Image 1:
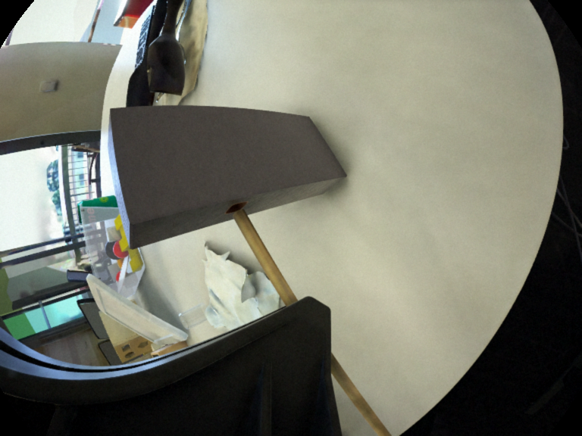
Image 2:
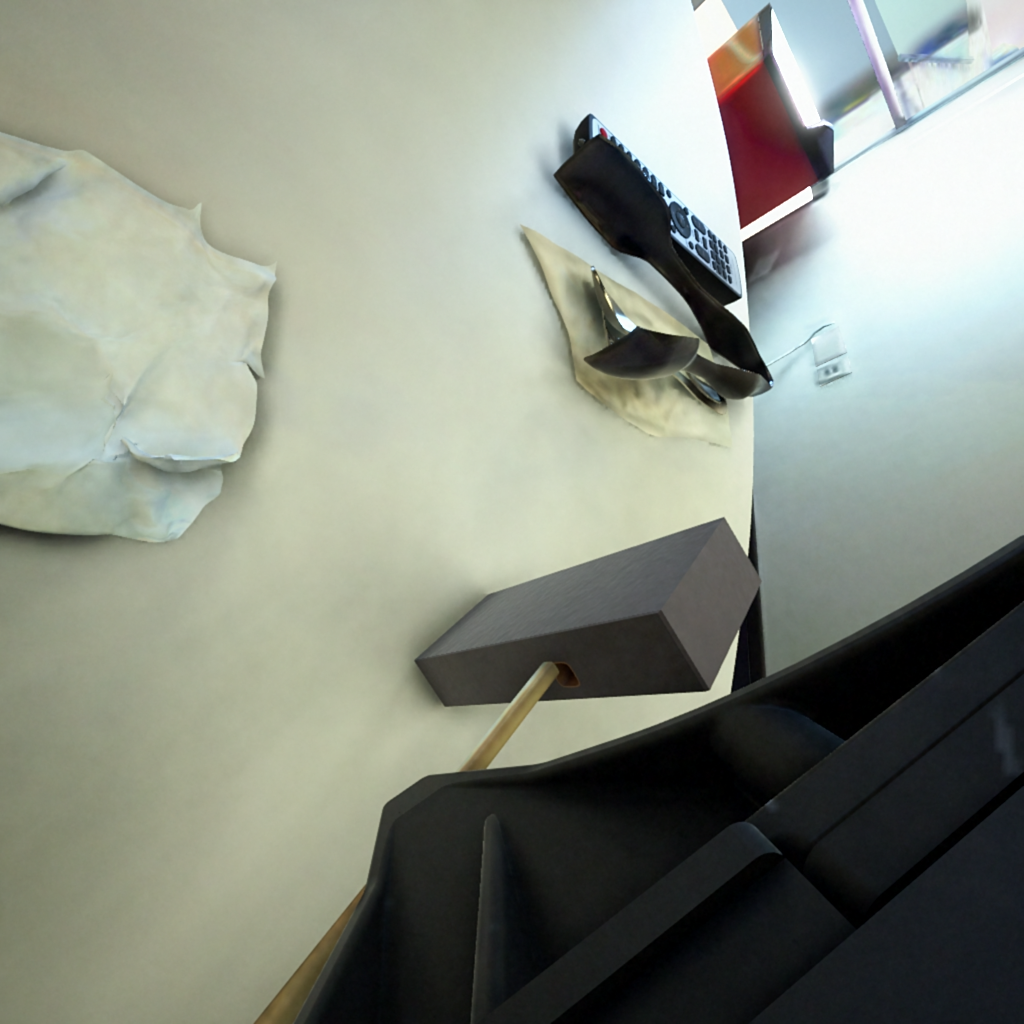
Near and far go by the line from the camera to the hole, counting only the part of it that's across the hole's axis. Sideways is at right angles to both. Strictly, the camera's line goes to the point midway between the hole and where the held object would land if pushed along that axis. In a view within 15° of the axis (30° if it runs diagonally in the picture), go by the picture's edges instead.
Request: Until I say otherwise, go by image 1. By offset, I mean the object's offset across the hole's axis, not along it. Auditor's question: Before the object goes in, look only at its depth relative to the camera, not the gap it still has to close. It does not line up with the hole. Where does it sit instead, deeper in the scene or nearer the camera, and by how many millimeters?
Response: Deeper in the scene, 3.8 mm
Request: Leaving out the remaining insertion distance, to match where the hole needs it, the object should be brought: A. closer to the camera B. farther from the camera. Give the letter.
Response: A
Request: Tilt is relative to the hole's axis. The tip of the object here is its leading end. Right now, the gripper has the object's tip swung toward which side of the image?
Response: Left
